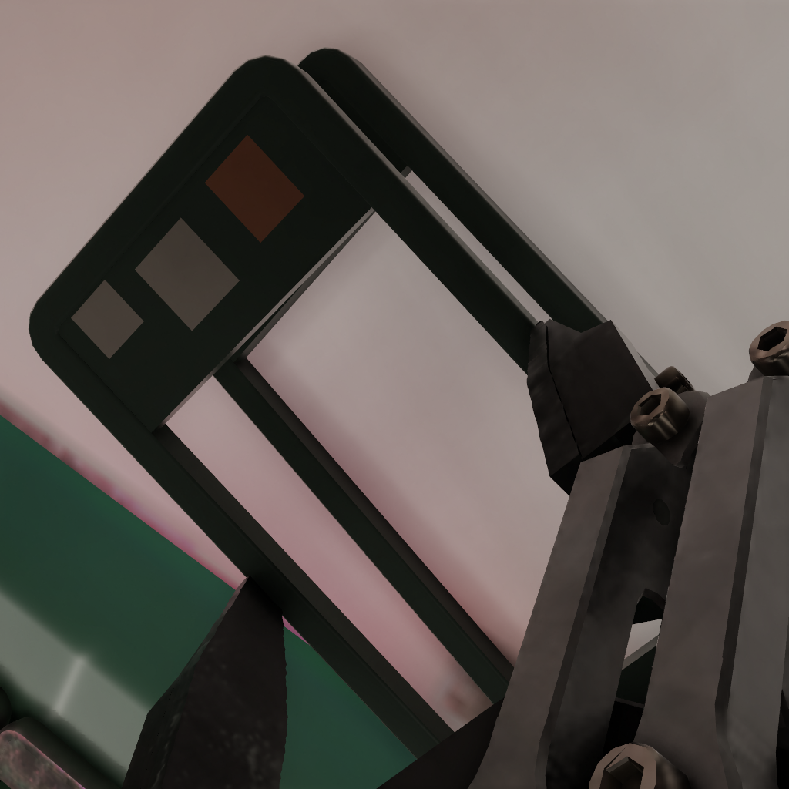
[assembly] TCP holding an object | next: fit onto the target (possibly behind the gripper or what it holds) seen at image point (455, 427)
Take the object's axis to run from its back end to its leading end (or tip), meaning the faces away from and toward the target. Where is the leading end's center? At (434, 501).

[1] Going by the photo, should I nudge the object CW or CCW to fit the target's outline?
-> Nudge it 1.8° CCW.

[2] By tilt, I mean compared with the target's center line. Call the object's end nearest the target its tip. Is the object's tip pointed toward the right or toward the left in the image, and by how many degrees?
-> Toward the left, 9.5°

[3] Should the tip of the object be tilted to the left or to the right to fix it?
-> The tip should be tilted to the right.

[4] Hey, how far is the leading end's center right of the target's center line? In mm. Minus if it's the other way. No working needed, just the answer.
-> 2.7

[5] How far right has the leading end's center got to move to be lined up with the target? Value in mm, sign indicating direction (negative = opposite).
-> -2.7

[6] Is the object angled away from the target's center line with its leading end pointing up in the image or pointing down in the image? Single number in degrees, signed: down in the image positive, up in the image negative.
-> -3.3

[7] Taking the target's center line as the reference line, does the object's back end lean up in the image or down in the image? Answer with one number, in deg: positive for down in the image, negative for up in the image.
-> 3.3

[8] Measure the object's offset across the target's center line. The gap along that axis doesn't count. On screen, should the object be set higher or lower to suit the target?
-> higher

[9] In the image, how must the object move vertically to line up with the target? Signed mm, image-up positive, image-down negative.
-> +10.6 mm
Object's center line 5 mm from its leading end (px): (430, 509)
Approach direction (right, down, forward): [0.36, -0.14, 0.92]
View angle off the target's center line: 20.3°
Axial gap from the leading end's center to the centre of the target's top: 22.2 mm
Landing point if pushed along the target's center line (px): (466, 475)
